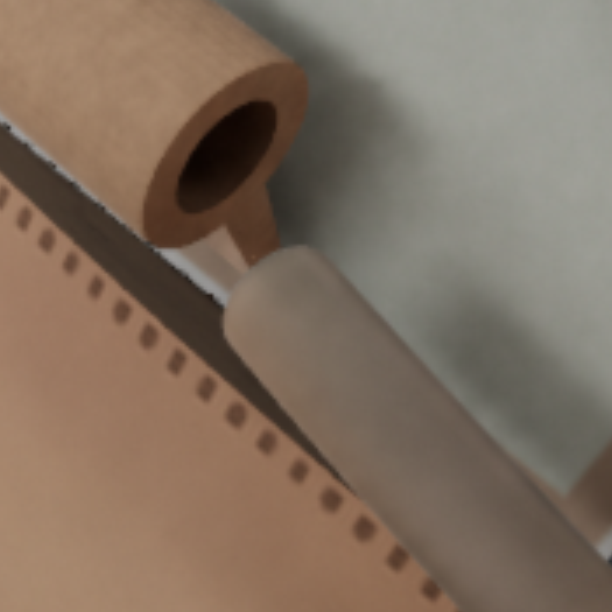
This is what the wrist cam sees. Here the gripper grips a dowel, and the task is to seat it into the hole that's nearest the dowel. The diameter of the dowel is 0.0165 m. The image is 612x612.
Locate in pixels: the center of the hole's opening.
[227, 157]

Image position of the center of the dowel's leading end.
[261, 280]

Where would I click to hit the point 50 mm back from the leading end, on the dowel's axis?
[505, 555]

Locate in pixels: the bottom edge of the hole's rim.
[182, 211]

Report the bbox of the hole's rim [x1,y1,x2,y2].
[176, 99, 277, 213]

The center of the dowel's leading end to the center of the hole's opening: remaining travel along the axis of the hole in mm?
18.6 mm

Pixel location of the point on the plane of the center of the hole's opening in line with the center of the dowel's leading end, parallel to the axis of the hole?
[170, 202]

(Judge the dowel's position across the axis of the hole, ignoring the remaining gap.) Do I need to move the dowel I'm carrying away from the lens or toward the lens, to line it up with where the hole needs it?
I need to move it away from the lens.

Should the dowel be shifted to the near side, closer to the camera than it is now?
No

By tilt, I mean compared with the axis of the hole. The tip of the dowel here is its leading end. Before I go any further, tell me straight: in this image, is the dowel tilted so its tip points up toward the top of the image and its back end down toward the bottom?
Yes

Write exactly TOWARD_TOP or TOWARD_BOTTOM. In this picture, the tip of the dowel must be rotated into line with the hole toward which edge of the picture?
TOWARD_BOTTOM

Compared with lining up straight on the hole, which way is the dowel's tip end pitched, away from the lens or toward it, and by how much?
Away from the lens, 9°

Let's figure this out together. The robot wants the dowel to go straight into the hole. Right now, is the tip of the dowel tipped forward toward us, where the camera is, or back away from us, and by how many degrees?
Back away from us, 9 degrees.

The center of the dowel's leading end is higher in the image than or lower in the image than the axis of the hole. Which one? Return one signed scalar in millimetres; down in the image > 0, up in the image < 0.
+9.5

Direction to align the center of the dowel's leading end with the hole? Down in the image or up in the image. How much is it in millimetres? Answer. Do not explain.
Up, 9.5 mm

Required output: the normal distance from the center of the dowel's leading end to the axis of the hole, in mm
10.5 mm
